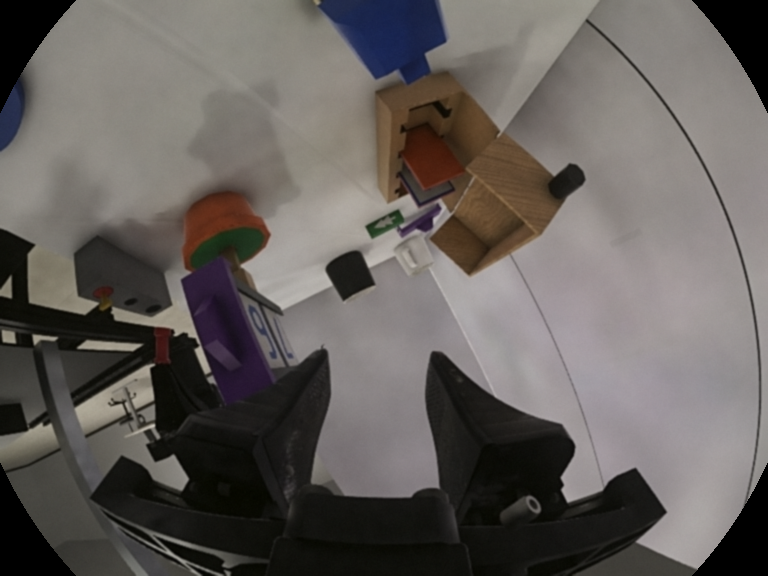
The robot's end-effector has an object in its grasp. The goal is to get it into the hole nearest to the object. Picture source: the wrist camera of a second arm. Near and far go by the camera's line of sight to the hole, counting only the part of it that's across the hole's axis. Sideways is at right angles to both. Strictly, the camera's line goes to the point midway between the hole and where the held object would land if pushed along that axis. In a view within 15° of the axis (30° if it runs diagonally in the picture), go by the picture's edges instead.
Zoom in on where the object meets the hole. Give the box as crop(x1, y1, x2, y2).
crop(100, 290, 200, 390)
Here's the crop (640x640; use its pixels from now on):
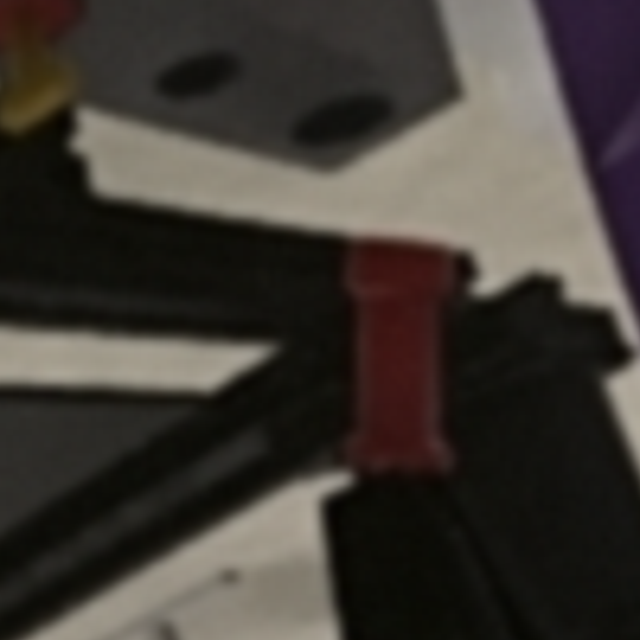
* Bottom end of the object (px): (401, 240)
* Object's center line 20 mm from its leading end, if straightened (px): (436, 344)
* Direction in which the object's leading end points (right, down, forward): [-0.04, -0.98, 0.20]
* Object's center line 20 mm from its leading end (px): (398, 352)
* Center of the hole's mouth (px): (343, 121)
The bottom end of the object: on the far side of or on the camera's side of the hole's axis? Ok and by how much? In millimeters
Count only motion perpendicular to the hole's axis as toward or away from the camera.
Unclear from this view: somewhere between 1.0 mm to the camera's side and 13.0 mm to the far side. A closer look or another angle would help.
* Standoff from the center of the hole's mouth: 24.1 mm
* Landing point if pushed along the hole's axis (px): (365, 119)
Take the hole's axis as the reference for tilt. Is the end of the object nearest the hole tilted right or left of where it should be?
right
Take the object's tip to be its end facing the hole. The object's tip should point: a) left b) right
a
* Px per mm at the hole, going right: 5.0
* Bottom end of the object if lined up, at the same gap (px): (379, 244)
